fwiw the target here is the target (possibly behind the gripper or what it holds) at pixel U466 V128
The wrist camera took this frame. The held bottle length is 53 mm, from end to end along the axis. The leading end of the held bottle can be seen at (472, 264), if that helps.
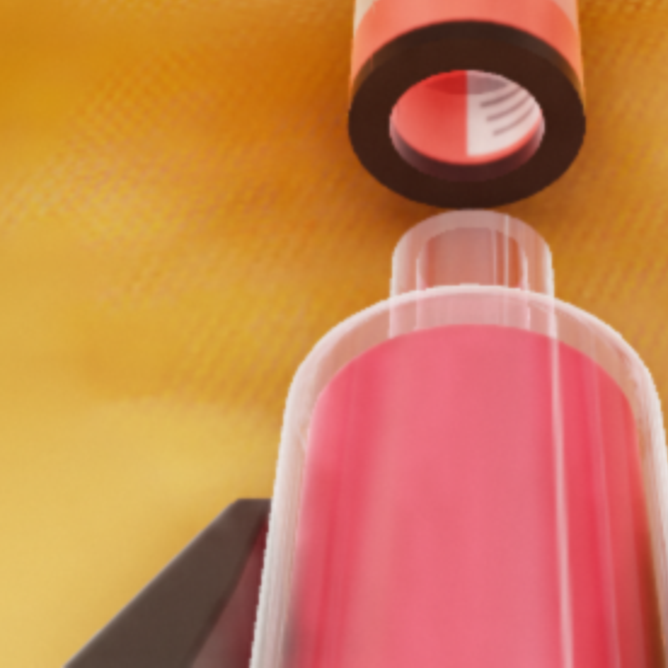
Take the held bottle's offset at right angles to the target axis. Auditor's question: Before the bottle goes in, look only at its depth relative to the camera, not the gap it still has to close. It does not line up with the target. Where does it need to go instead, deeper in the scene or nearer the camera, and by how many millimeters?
Deeper in the scene, 1.6 mm
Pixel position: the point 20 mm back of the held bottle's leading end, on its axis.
(472, 473)
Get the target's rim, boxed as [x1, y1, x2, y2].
[389, 71, 543, 181]
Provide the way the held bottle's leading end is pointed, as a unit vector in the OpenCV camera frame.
[0.01, -0.67, 0.74]
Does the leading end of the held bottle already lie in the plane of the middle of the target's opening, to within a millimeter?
No
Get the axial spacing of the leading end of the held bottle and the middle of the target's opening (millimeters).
17.7
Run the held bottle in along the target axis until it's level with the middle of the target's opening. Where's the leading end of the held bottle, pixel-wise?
(470, 115)
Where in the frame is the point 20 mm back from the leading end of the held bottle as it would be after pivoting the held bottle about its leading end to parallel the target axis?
(473, 473)
